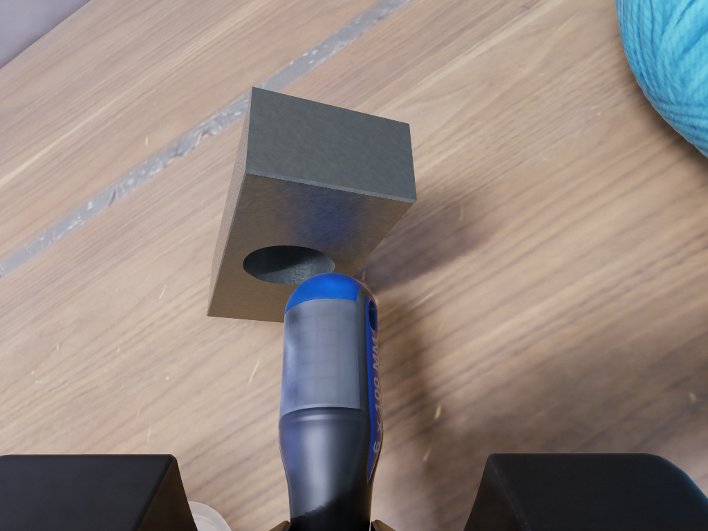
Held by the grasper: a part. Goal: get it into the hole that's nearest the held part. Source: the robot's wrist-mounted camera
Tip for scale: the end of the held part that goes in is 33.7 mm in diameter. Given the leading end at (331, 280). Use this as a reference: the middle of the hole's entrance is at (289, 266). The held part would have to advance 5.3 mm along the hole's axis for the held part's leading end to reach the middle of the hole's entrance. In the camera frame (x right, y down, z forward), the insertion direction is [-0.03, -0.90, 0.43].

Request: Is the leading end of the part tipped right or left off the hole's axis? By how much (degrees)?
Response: Right, 1°
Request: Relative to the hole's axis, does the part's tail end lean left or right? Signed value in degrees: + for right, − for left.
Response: -1
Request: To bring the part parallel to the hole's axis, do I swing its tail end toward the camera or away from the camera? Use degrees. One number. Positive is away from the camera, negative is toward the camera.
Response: +5
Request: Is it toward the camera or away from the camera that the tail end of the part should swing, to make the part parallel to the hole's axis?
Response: Away
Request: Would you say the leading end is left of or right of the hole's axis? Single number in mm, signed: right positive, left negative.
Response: +15.9
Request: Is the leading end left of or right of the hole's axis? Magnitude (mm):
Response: Right, 15.9 mm
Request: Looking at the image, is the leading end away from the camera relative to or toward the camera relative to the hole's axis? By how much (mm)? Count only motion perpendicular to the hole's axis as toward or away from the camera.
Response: Away, 0.5 mm
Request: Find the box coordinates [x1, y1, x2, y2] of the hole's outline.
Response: [242, 245, 334, 284]
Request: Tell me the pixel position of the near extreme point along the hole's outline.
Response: (287, 245)
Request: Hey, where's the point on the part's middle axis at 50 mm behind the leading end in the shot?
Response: (331, 413)
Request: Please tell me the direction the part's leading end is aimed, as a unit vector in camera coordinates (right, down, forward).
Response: [-0.03, -0.86, 0.51]
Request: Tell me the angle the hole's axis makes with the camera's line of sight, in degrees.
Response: 65°
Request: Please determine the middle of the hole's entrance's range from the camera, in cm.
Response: 18.9 cm
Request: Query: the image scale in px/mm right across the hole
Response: 2.6
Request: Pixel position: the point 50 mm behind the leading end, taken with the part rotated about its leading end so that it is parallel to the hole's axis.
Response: (332, 416)
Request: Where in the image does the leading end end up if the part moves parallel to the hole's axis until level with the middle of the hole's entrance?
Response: (330, 267)
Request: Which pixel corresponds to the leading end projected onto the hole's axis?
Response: (288, 279)
